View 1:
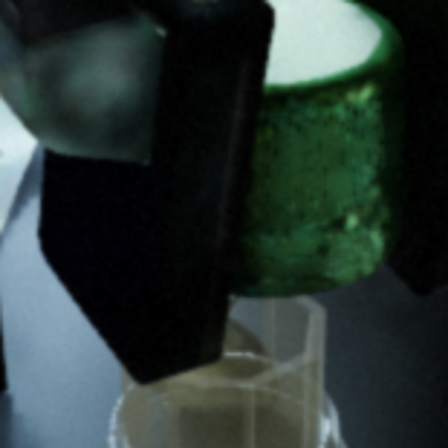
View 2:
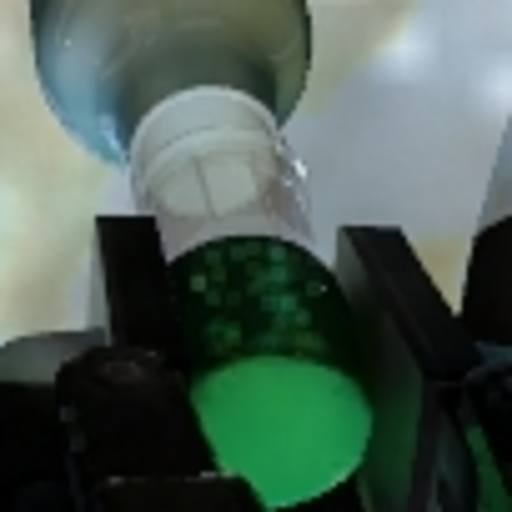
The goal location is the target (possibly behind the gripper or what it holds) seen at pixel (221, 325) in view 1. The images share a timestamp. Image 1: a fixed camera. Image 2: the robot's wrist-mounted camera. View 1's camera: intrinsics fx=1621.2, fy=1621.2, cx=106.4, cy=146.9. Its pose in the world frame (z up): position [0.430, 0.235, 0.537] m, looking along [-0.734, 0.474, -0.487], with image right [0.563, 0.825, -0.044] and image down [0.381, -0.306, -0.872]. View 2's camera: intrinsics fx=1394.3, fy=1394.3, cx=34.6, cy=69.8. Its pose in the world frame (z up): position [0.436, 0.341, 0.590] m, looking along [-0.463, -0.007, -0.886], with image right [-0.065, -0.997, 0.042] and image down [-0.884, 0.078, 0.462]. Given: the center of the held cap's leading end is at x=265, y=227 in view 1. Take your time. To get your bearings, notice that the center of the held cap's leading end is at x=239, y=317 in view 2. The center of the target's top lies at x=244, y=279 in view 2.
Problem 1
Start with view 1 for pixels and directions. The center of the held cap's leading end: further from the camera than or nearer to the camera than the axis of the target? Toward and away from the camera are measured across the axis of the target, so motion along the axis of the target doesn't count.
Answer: nearer

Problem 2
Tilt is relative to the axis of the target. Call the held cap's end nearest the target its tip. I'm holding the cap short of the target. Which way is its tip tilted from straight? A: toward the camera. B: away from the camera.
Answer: A

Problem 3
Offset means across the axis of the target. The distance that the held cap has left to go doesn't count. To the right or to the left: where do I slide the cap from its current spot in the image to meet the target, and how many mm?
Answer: To the left, 4.2 mm

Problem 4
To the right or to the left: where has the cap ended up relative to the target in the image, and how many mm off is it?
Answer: To the right, 4.2 mm
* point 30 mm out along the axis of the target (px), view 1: x=218, y=50
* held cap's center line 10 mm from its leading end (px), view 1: x=264, y=132
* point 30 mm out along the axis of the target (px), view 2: x=291, y=441
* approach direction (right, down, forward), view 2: [-0.04, -0.46, 0.89]
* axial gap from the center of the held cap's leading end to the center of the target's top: 11.9 mm
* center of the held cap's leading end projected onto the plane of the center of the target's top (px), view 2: x=223, y=260
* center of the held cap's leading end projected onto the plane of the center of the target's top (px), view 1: x=264, y=330
